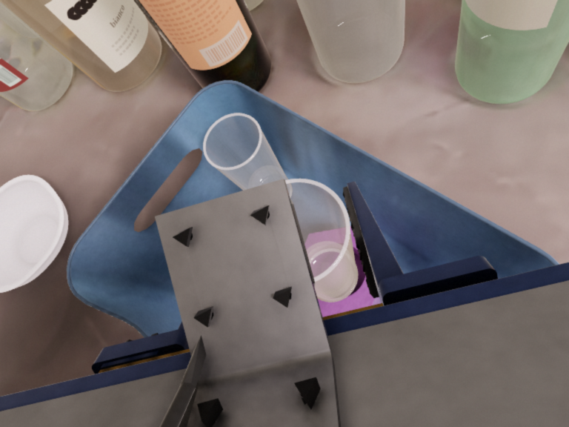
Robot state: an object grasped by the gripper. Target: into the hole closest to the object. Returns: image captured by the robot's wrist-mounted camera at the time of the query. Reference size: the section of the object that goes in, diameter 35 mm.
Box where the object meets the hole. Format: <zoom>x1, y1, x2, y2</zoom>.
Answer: <zoom>290, 200, 420, 330</zoom>
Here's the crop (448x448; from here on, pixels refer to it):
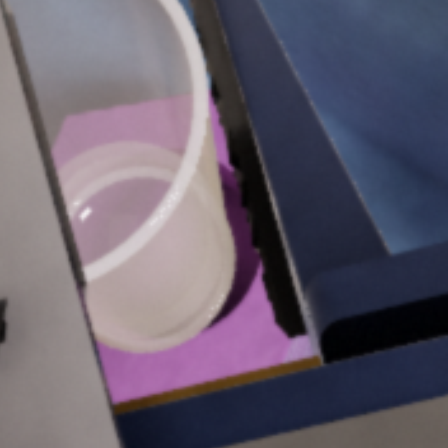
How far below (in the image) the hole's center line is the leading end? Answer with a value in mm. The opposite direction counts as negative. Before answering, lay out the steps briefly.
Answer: Leading end at (142, 258), hole at (165, 240)
Gap along the axis ≈ 3.9 mm
Pushed straight in, it lands at (145, 262)
Its miss has a component of 20.8 px down in the image
Scale that way ≈ 5.35 px/mm
Offset = 20.8 / 5.35 = 3.9 mm
So: 3.9
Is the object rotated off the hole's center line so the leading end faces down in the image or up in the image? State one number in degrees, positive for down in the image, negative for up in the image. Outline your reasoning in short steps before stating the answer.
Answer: Leading end at (142, 258)
50 mm back along its center line: (94, 200)
If it were straight, that would be at (84, 197)
The difference has a component of 3.7 px down in the image
At about 6.46 px/mm, that's 3.7 / 6.46 = 0.6 mm
Its tail end leans asin(0.6 / 50) = 1° that way, so its leading end points up in the image
So: -1
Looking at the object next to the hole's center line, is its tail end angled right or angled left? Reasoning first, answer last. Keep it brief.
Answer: Leading end at (142, 258)
50 mm back along its center line: (94, 200)
If it were straight, that would be at (84, 197)
The difference has a component of 10.2 px right
At about 6.44 px/mm, that's 10.2 / 6.44 = 1.6 mm
Its tail end leans asin(1.6 / 50) = 2° that way, so its leading end points left
So: right
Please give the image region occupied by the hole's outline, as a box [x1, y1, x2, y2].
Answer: [72, 148, 261, 337]
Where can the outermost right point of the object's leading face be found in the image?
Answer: (235, 254)
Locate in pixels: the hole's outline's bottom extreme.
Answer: (169, 338)
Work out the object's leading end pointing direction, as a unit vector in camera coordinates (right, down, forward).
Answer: [0.25, 0.31, 0.92]
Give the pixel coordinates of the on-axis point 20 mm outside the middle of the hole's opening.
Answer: (146, 218)
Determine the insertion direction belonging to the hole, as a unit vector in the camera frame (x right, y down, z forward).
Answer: [0.28, 0.32, 0.91]
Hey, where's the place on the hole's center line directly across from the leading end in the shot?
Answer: (162, 236)
